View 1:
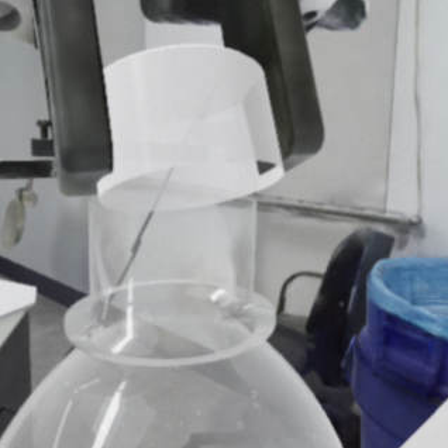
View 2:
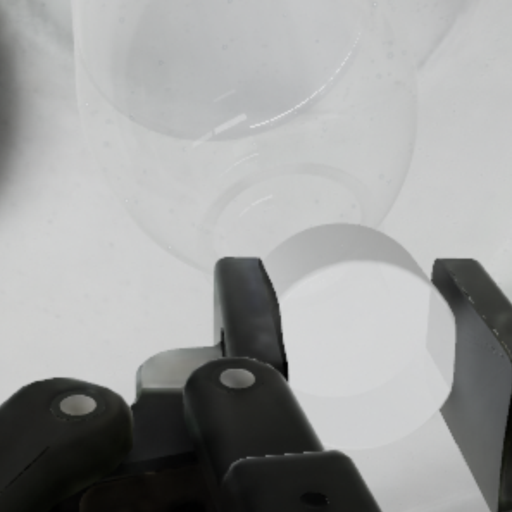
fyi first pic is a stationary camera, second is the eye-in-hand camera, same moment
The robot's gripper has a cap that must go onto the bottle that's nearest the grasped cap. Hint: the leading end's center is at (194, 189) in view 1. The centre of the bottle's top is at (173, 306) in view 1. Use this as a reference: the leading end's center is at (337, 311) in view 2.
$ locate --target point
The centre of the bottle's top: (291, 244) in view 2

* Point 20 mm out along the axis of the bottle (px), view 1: (174, 183)
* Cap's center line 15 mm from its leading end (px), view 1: (179, 103)
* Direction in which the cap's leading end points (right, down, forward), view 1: [0.18, 0.97, -0.18]
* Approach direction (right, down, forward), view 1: [-0.03, 0.99, 0.14]
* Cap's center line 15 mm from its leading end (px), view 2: (355, 350)
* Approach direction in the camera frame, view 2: [-0.07, -0.56, 0.83]
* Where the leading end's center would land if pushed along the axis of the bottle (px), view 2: (312, 236)
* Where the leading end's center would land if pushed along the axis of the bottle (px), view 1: (192, 300)
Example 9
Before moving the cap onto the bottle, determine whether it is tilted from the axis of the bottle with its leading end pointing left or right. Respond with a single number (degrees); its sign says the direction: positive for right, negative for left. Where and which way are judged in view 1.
10
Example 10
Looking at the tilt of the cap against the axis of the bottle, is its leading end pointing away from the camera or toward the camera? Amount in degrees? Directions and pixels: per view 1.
Toward, 20°
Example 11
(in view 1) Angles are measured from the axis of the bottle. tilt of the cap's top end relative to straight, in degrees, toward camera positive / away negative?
-20°
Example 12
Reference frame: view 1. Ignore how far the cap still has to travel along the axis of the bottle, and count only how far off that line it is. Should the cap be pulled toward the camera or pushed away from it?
pulled
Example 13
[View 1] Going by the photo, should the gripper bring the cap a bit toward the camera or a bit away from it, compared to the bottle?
A bit toward the camera, 3 mm.
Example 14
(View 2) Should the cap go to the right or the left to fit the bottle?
It should go to the left.
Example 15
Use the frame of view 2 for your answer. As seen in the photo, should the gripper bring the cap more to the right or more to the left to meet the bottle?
It should bring it more to the left.
